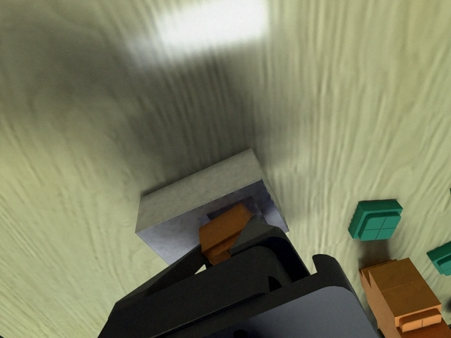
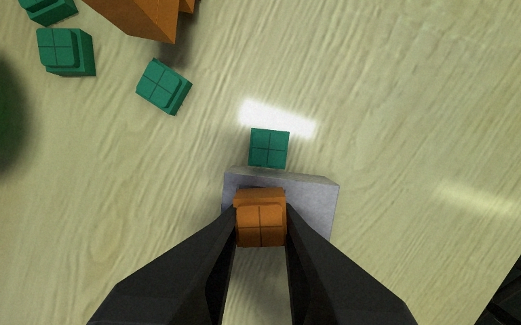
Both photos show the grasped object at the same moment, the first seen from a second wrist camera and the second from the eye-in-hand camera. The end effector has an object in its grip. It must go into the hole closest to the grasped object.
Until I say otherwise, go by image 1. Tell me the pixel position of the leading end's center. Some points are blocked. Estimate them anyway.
[234, 229]

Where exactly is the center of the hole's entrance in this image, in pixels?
[235, 224]

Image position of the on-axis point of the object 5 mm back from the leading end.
[235, 235]

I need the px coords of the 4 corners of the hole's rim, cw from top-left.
[197, 218], [251, 195], [272, 230], [222, 250]

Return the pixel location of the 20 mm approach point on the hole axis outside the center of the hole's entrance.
[240, 250]

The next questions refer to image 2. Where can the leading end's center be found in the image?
[261, 209]

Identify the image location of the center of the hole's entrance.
[258, 210]

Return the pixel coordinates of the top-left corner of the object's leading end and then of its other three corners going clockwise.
[237, 188], [282, 186], [284, 228], [241, 230]

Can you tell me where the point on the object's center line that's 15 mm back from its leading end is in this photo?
[260, 219]

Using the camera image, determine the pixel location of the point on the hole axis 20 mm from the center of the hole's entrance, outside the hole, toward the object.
[257, 223]

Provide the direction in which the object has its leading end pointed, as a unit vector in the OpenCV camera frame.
[0.03, -0.16, 0.99]

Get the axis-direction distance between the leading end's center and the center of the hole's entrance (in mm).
1.7

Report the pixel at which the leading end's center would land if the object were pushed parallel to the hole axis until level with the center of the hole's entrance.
[261, 208]

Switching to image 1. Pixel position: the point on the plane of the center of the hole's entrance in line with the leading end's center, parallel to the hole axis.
[234, 227]

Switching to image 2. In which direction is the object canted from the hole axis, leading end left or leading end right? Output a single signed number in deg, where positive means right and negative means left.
1

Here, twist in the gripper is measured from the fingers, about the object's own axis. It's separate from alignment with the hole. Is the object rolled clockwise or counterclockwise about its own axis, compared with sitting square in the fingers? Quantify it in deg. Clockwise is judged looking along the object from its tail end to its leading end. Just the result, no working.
5 degrees counterclockwise

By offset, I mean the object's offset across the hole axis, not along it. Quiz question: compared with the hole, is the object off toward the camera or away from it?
Toward it

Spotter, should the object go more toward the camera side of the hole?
No

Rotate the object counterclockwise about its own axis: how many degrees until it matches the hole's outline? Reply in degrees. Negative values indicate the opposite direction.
-10

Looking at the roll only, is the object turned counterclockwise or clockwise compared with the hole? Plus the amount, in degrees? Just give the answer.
10 degrees counterclockwise
